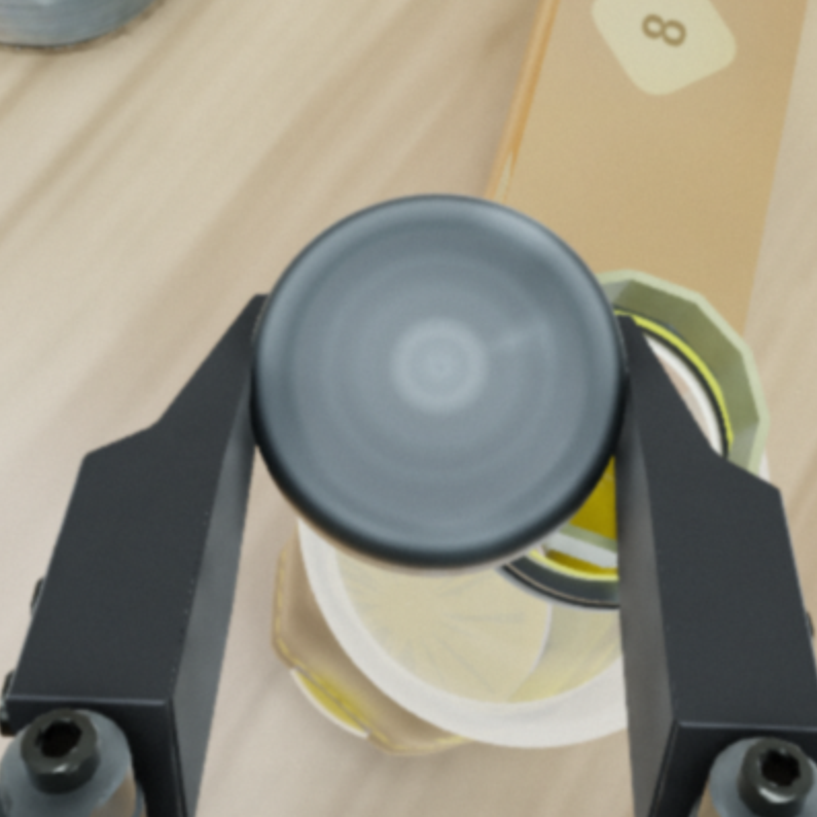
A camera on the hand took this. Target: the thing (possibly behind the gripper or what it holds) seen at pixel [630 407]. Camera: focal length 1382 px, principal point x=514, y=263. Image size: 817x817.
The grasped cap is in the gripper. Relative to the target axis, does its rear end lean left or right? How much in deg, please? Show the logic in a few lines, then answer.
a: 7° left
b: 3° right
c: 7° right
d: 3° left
Leading end at x=437, y=391
10 mm back along its center line: x=439, y=372
If it were straight, that would be at x=451, y=368
The difference has a component of 12.3 px left
At about 9.41 px/mm, that's 12.3 / 9.41 = 1.3 mm
Its rear end leans asin(1.3 / 10) = 7° that way, so its leading end points right
Answer: a
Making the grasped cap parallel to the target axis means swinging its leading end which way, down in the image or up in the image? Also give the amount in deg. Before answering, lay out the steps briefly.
Leading end at x=437, y=391
10 mm back along its center line: x=439, y=372
If it were straight, that would be at x=451, y=368
The difference has a component of 5.0 px down in the image
At about 9.17 px/mm, that's 5.0 / 9.17 = 0.5 mm
Its rear end leans asin(0.5 / 10) = 3° that way, so its leading end points up in the image
Answer: 3° down
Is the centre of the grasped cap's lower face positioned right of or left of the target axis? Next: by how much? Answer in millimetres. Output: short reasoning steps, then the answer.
Leading end at x=437, y=391, target at x=630, y=407
Gap along the axis ≈ 6.0 mm
Pushed straight on, it lands at x=430, y=404
Its miss has a component of 200.5 px left
Scale that way ≈ 8.31 px/mm
Offset = 200.5 / 8.31 = 24.1 mm
Answer: 24.1 mm left
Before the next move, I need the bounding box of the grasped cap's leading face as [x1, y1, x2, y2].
[253, 219, 618, 577]
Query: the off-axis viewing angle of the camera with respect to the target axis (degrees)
21
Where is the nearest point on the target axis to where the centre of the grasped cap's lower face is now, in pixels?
x=644, y=395
